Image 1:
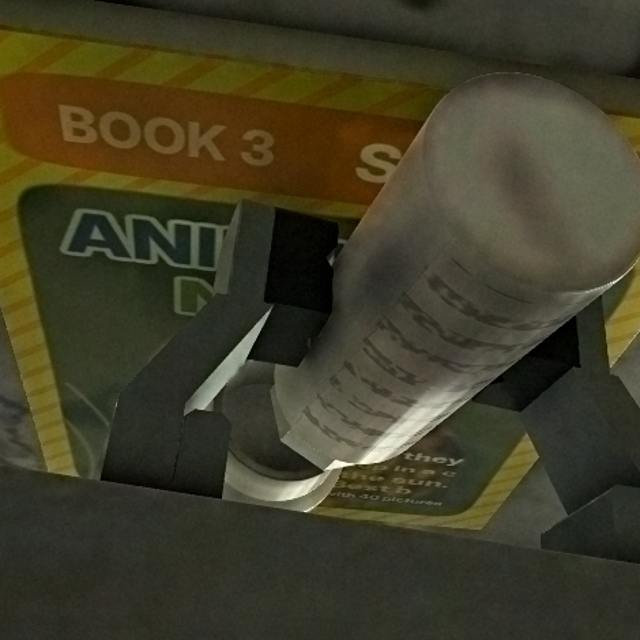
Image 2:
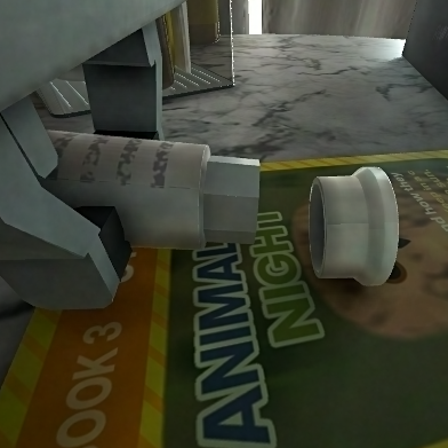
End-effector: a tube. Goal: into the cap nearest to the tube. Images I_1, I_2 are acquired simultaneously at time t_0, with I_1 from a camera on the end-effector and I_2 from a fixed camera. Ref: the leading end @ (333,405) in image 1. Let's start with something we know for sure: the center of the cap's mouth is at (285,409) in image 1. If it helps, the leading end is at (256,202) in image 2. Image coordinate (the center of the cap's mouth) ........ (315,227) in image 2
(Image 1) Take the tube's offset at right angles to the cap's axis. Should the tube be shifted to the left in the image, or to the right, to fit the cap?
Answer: It should be shifted to the left.
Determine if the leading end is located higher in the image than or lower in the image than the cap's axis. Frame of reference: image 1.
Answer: lower
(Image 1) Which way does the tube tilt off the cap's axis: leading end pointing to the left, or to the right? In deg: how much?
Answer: right, 1°
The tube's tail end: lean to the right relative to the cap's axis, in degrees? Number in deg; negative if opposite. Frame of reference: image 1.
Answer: -1
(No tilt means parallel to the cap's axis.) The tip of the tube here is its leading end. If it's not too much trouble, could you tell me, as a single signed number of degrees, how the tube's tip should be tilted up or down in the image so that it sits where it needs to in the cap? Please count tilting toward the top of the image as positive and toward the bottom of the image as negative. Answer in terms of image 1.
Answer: -7°
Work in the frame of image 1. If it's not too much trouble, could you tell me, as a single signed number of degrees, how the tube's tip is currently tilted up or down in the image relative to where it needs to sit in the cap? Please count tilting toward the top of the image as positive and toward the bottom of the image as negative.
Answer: +7°
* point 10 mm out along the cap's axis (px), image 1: (299,388)
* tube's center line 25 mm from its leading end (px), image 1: (376,358)
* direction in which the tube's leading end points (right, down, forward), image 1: [-0.32, 0.48, 0.81]
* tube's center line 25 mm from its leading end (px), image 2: (164,195)
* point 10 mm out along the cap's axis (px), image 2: (281,228)
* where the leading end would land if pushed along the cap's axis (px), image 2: (315,200)
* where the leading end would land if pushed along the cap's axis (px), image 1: (307,442)
